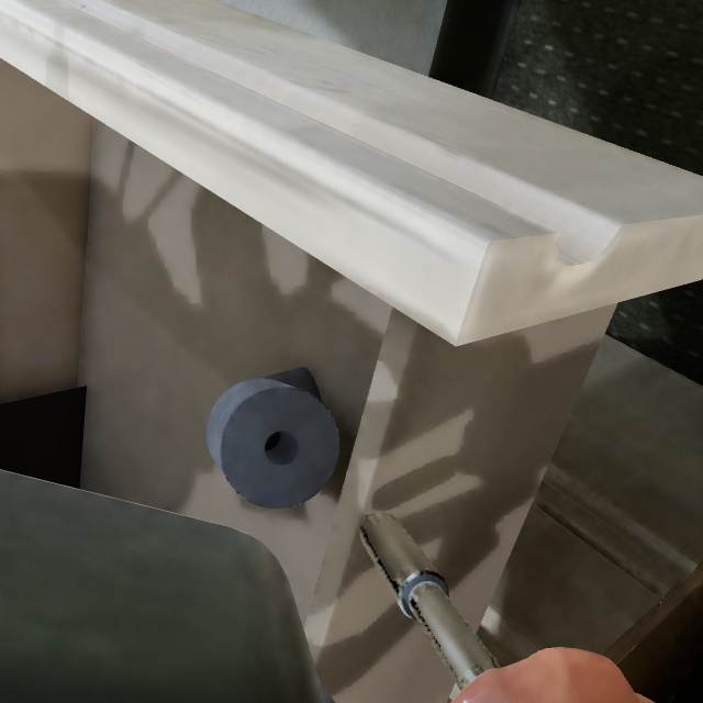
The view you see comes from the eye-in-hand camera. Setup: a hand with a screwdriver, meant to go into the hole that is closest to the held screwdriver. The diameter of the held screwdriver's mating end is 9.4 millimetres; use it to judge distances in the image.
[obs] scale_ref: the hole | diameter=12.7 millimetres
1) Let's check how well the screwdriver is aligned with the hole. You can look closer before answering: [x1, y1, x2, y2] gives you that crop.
[180, 360, 440, 620]
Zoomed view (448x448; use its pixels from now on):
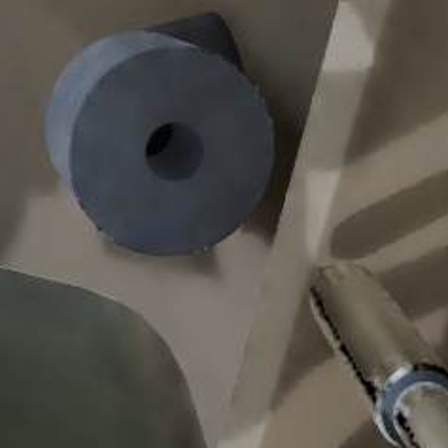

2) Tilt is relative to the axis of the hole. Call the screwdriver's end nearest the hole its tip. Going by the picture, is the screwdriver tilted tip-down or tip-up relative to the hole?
tip-up

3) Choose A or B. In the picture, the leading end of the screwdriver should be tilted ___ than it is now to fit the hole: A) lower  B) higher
A

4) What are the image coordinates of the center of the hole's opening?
[174, 151]

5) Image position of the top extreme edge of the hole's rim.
[174, 122]

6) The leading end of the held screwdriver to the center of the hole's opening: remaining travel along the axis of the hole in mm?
100.3 mm

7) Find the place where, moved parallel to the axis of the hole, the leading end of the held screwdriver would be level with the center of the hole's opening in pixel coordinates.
[173, 151]

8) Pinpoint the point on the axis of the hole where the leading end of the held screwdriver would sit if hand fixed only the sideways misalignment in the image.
[327, 269]

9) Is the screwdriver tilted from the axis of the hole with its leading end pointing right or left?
Right

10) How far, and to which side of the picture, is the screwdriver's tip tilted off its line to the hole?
6° to the right

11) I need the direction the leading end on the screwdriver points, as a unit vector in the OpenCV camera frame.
[-0.19, -0.10, 0.98]

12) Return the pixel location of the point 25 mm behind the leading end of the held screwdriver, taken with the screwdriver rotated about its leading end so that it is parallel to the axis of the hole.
[392, 321]

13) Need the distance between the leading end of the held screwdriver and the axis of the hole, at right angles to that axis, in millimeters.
0.2

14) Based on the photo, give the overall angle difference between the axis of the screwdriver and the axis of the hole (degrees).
7
